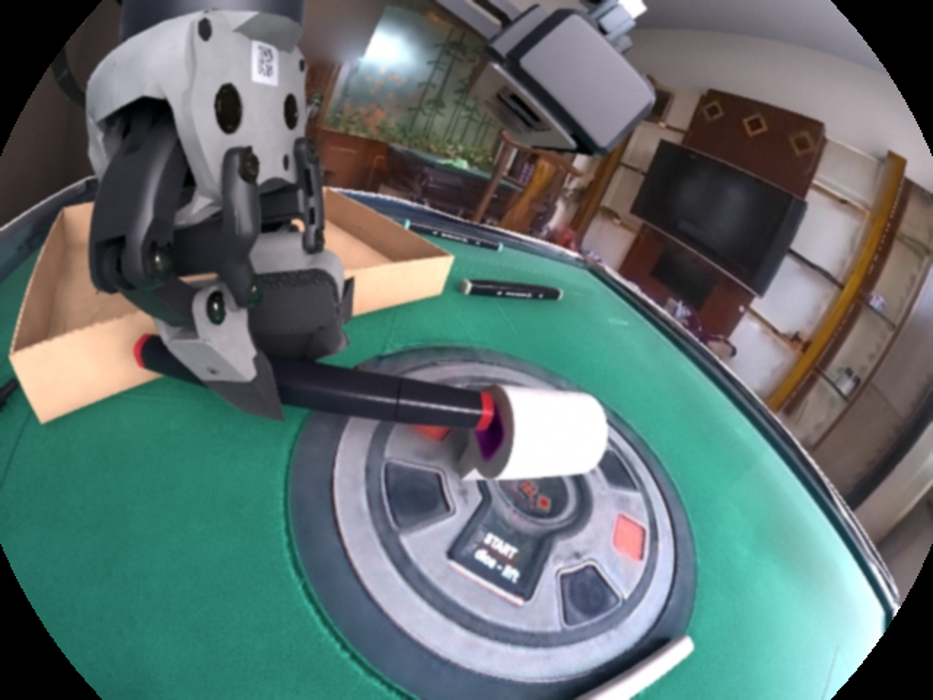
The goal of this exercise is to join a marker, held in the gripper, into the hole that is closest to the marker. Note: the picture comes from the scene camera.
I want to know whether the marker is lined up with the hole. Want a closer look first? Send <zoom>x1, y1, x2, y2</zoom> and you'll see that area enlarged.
<zoom>370, 310, 550, 490</zoom>
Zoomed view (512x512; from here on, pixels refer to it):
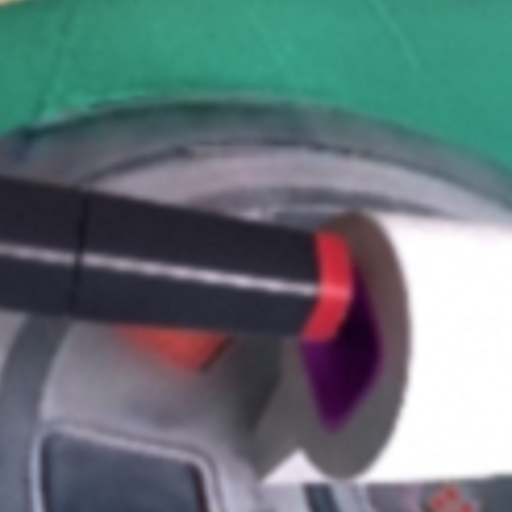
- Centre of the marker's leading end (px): [339, 289]
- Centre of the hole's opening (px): [338, 345]
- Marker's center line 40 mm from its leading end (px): [53, 250]
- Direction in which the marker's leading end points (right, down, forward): [0.96, 0.16, 0.22]
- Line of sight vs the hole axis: 62°
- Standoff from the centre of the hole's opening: 1.2 mm
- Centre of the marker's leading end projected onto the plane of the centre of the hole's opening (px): [347, 289]
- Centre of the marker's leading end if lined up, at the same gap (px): [331, 345]

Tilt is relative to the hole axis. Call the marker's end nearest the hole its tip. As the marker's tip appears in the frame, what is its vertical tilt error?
Tip tilted down

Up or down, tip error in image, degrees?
Down 3°

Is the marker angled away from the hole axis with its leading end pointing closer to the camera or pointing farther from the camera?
Closer

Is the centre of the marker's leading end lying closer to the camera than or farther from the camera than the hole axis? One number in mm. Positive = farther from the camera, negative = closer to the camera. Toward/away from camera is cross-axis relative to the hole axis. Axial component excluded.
-1.7
